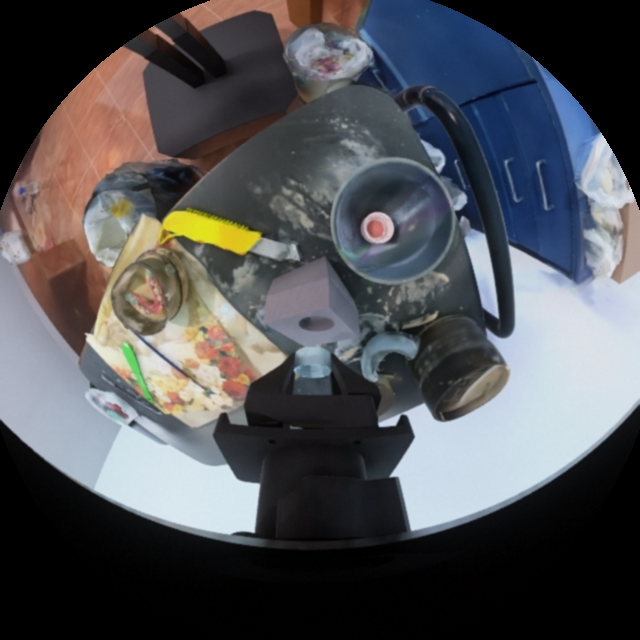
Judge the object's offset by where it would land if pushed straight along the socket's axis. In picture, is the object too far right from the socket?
No
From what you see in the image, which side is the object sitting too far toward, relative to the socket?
The left
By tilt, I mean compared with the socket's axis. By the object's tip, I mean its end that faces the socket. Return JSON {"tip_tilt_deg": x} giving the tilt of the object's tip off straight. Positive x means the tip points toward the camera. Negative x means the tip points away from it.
{"tip_tilt_deg": -9}
